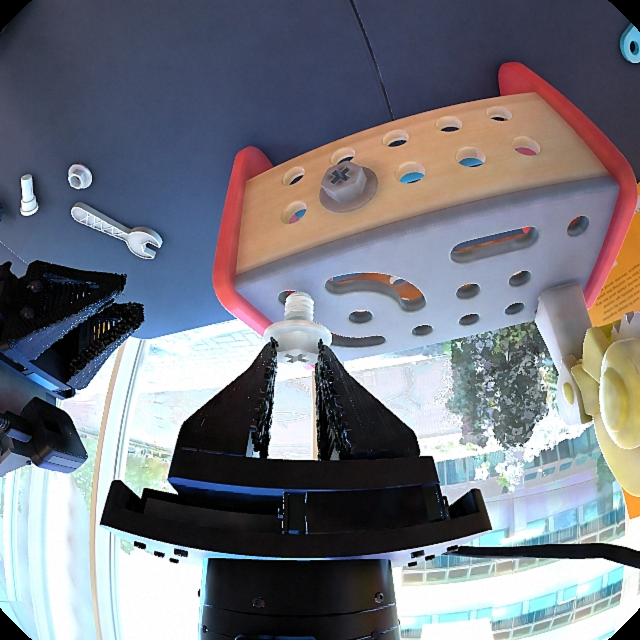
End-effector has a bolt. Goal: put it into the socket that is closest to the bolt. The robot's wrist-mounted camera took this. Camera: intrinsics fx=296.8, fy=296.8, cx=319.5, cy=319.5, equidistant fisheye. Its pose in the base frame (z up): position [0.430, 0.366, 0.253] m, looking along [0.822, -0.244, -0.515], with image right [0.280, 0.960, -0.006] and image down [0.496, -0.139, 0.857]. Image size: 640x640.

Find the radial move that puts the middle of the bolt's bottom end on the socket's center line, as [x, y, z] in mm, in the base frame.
[8.0, -8.0, 0.0]
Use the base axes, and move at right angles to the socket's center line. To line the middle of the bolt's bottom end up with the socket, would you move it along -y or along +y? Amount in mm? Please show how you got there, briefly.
Move right ≈ -4.3 mm, along [0.38, 0.92, 0.00]
Move farther from the camera ≈ 10.5 mm, along [0.92, -0.38, 0.00]
y: -4.3 × 0.92 + 10.5 × -0.38 = -7.9 mm
Final answer: 7.9 mm -y
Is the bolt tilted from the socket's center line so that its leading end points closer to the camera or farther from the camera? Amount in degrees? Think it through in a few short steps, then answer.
Leading end at (298, 298)
30 mm back along its center line: (296, 349)
If it were straight, that would be at (296, 348)
The difference has a component of 0.3 px farther from the camera
At about 0.87 px/mm, that's 0.3 / 0.87 = 0.3 mm
Its tail end leans asin(0.3 / 30) = 1° that way, so its leading end points closer to the camera
Final answer: 1° closer
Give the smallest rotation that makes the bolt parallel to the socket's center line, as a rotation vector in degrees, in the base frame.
[0, -1, 0]
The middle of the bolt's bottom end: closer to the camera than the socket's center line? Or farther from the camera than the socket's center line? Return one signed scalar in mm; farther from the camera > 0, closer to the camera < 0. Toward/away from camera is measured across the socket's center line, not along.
-10.5
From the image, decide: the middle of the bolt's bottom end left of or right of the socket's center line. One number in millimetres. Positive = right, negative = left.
4.3
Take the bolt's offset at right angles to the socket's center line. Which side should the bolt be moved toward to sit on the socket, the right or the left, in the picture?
left
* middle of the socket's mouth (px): (291, 298)
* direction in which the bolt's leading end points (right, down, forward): [0.01, -0.86, 0.51]
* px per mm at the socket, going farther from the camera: 1.0
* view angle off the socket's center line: 55°
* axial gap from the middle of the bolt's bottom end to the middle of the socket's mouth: 6.8 mm
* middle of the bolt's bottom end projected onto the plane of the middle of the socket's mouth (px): (299, 288)
